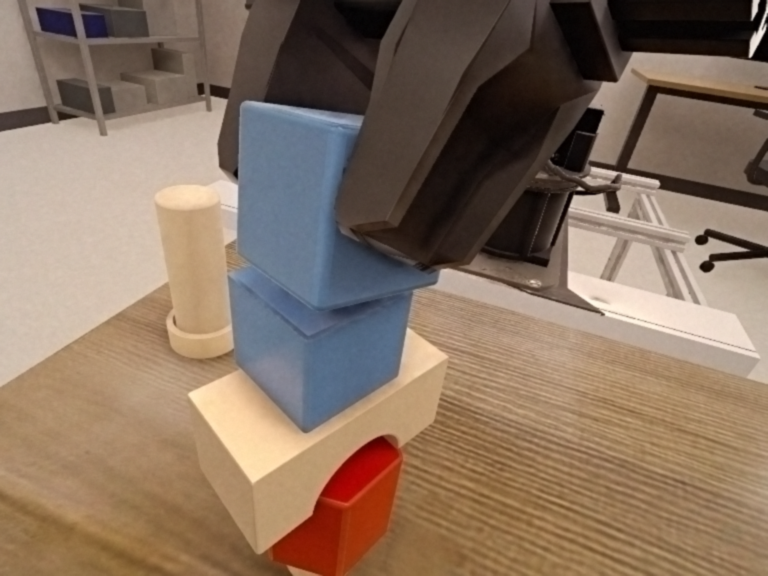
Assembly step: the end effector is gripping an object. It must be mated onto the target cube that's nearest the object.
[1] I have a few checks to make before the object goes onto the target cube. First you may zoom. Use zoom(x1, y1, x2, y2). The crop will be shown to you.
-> zoom(160, 70, 570, 480)
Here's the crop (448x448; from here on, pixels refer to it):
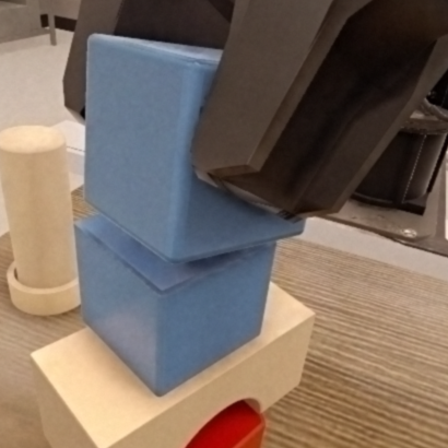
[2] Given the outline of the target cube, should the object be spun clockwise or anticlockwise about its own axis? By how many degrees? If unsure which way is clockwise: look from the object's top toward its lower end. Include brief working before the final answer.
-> Across its lower end, its midline runs from (120, 232) to (253, 209)
Matched to the target cube, that would run from (122, 234) to (251, 207)
So it's rolled about 3° clockwise
Answer: Anticlockwise, 3°
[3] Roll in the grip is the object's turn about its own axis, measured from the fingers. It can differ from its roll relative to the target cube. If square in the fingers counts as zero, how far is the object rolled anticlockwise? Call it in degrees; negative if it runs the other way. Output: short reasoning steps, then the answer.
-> Across its lower end, its midline runs from (120, 232) to (253, 209)
Square in the fingers, that would run from (120, 232) to (253, 209)
So it's rolled about 0°
Answer: 0
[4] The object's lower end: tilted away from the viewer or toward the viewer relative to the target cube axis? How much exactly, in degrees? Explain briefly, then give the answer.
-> Lower end at (194, 219)
20 mm back along its center line: (208, 110)
If it were straight, that would be at (201, 114)
The difference has a component of 6.4 px away from the viewer
At about 2.0 px/mm, that's 6.4 / 2.0 = 3.2 mm
Its top leans asin(3.2 / 20) = 9° that way, so its lower end points toward the viewer
Answer: Toward, 9°
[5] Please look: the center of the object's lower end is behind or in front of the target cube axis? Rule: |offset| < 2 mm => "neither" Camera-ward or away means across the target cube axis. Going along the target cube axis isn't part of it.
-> In front
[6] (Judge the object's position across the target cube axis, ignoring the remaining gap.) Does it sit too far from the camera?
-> No.
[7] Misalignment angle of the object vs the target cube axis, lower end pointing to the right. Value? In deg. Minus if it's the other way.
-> -3
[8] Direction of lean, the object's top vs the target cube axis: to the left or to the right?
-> Right
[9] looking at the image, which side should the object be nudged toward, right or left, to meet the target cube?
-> left
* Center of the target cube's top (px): (176, 230)
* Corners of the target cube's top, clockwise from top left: (70, 219), (188, 183), (280, 240), (159, 298)
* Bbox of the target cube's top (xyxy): [70, 183, 280, 298]
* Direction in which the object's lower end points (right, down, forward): [-0.16, 0.91, 0.39]
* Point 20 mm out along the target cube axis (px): (180, 136)
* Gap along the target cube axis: 6.4 mm
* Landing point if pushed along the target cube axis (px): (192, 248)
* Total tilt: 10°
